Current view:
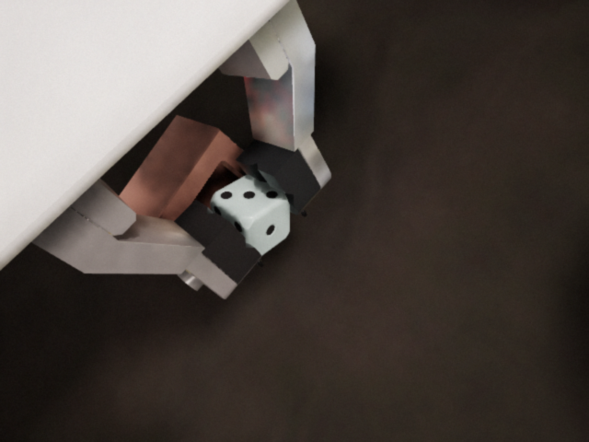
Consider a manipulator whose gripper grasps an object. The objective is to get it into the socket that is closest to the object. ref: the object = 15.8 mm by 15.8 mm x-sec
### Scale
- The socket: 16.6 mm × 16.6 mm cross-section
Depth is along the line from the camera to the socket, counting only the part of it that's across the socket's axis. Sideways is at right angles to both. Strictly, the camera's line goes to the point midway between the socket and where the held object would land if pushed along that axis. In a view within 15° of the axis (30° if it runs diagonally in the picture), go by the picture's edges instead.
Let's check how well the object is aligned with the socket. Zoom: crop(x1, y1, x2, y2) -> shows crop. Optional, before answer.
crop(180, 100, 330, 250)
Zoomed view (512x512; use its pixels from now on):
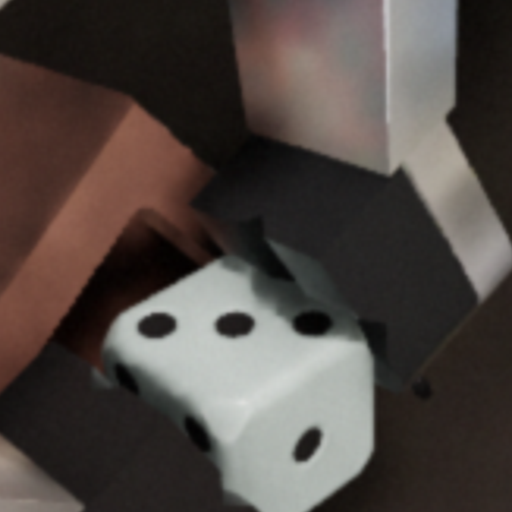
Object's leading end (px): [180, 354]
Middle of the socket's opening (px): [155, 332]
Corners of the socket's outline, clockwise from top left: [143, 200], [267, 301], [166, 452], [29, 367]
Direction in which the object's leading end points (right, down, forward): [-0.72, -0.47, 0.50]
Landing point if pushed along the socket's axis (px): [150, 337]

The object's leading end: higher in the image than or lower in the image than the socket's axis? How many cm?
Lower, 0.06 cm

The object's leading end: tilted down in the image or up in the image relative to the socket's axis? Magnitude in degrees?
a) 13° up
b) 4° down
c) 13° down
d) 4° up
d

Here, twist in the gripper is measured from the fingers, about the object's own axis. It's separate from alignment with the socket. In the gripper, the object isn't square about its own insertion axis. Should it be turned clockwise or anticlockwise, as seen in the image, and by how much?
anticlockwise, 23°

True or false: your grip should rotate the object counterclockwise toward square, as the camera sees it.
True

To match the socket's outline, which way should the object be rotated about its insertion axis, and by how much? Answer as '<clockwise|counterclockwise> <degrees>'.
counterclockwise 33

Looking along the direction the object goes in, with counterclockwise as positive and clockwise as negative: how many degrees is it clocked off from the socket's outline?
-33°

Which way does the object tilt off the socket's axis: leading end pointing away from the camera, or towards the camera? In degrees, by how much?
Towards, 14°

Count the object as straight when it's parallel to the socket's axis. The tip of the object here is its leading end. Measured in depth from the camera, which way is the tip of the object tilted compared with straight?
Toward the camera

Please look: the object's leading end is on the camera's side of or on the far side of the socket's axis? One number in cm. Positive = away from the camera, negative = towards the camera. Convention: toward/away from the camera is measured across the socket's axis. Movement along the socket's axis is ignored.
-0.02

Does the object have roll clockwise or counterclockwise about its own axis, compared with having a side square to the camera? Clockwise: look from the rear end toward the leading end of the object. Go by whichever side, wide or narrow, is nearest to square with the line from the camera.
Clockwise
